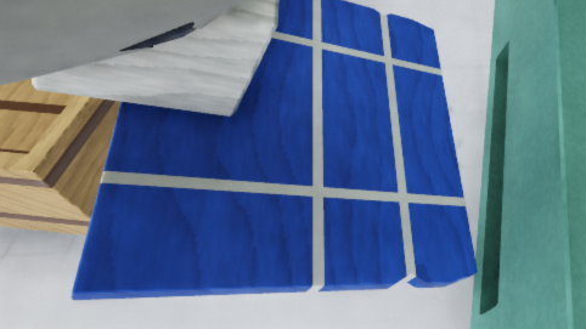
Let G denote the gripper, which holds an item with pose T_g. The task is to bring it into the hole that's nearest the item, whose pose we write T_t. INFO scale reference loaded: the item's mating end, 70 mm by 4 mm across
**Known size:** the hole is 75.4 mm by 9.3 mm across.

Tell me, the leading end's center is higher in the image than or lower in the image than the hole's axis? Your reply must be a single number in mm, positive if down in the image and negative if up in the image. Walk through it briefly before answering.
Leading end at (449, 135), hole at (496, 154)
Gap along the axis ≈ 13.9 mm
Pushed straight in, it lands at (500, 151)
Its miss has a component of 4.1 px up in the image
Scale that way ≈ 3.96 px/mm
Offset = 4.1 / 3.96 = 1.0 mm
Answer: -1.0
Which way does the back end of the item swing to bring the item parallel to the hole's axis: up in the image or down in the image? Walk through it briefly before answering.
Leading end at (449, 135)
50 mm back along its center line: (232, 103)
If it were straight, that would be at (242, 72)
The difference has a component of 30.5 px down in the image
At about 4.84 px/mm, that's 30.5 / 4.84 = 6.3 mm
Its back end leans asin(6.3 / 50) = 7° that way, so its leading end points up in the image
Answer: up
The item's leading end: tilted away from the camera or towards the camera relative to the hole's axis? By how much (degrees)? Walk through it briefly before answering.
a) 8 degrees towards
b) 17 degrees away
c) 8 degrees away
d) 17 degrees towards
If it were straight, the item would be seen about 76° from end-on
It's seen about 59° from end-on
Its back end leans 76 - 59 = 17° towards the camera, so its leading end points away from the camera
Answer: b
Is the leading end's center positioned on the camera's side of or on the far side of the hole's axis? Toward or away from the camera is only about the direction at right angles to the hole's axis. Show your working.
Leading end at (449, 135), hole at (496, 154)
Gap along the axis ≈ 13.9 mm
Pushed straight in, it lands at (500, 151)
Its miss has a component of 2.2 px towards the camera
Scale that way ≈ 1.33 px/mm
Offset = 2.2 / 1.33 = 1.7 mm
Answer: camera's side
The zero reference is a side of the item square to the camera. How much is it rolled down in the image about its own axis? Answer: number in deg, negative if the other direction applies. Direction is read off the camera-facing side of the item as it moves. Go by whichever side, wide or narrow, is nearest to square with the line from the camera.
-33
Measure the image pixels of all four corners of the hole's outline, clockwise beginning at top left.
(509, 39), (498, 304), (479, 316), (496, 58)
